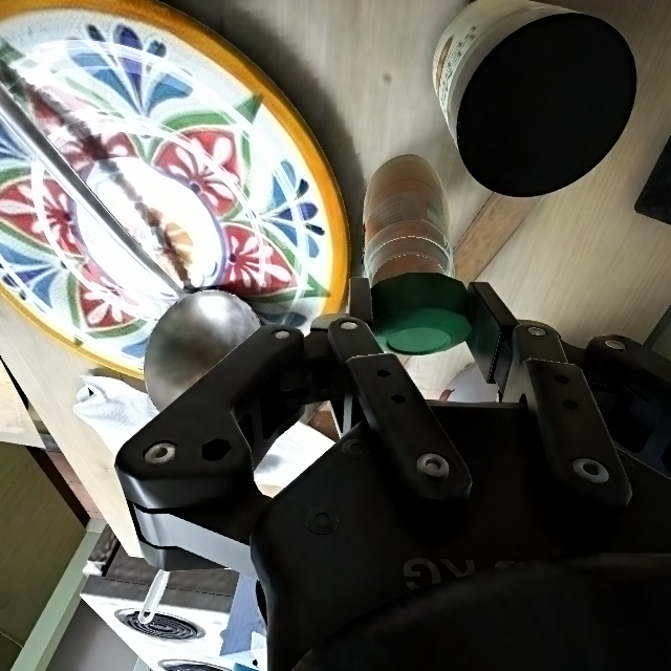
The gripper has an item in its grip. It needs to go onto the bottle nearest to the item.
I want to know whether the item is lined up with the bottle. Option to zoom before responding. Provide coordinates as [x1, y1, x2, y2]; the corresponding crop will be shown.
[370, 190, 550, 370]
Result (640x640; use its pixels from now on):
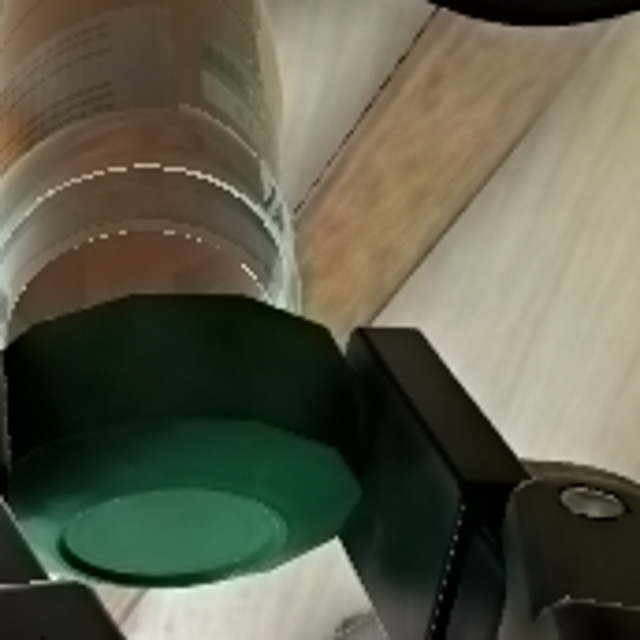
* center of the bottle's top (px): [138, 352]
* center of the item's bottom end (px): [158, 397]
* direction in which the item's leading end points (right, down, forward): [0.03, -0.90, 0.44]
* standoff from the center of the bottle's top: 0.0091 m
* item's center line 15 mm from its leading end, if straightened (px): [163, 483]
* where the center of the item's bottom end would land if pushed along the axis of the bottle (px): [155, 351]
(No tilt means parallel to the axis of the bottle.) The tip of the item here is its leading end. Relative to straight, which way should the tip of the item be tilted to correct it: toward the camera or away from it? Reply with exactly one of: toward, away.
away
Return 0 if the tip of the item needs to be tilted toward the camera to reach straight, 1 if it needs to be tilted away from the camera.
1
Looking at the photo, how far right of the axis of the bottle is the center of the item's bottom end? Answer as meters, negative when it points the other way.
0.0018
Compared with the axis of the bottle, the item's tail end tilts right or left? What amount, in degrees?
0°
